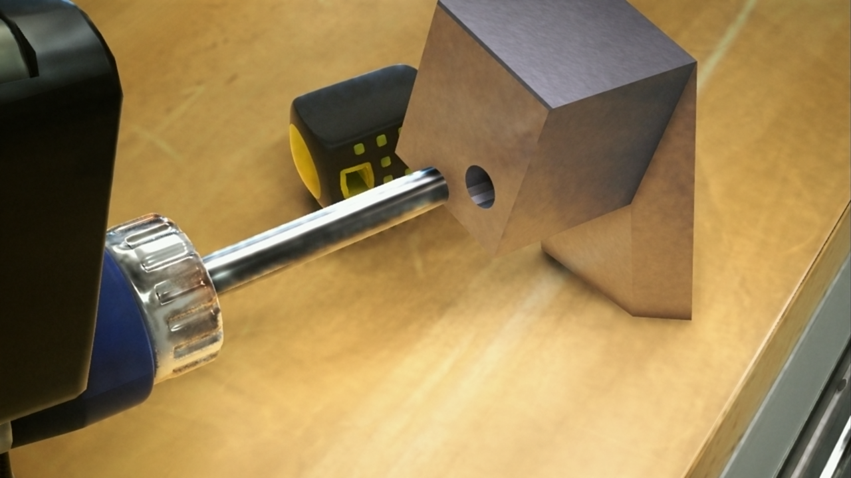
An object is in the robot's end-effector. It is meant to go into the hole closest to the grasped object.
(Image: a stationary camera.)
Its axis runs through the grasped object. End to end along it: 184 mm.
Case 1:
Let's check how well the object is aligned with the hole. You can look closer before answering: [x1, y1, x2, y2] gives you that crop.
[250, 40, 520, 310]
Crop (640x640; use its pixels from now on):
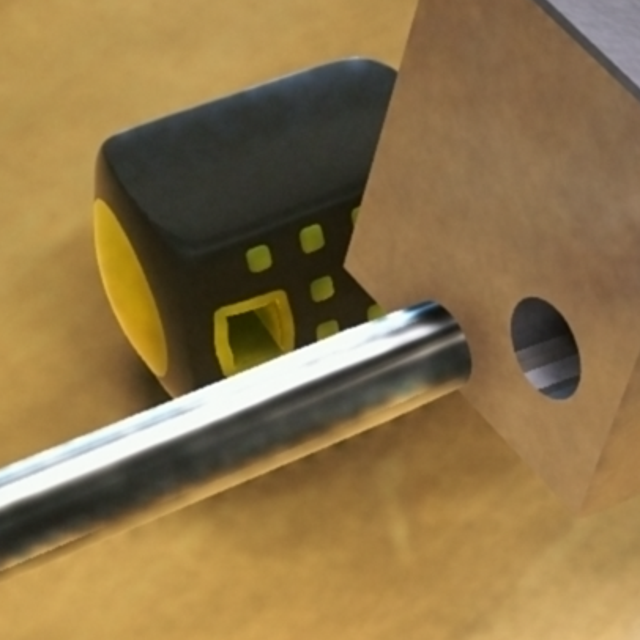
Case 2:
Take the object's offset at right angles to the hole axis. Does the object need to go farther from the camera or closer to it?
Closer to the camera, by 1.8 mm.
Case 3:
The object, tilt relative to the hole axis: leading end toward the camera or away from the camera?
toward
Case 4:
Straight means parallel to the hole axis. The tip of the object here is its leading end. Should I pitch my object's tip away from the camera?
Yes.
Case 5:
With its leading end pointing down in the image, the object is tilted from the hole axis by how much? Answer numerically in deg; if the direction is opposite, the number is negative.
-2
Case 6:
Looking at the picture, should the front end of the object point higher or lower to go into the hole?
lower
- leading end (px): (443, 344)
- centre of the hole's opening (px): (545, 348)
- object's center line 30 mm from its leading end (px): (145, 460)
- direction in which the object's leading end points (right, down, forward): [0.80, -0.33, 0.50]
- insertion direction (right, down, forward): [0.78, -0.29, 0.56]
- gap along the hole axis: 8.8 mm
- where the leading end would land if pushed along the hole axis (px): (521, 316)
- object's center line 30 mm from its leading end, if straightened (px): (152, 446)
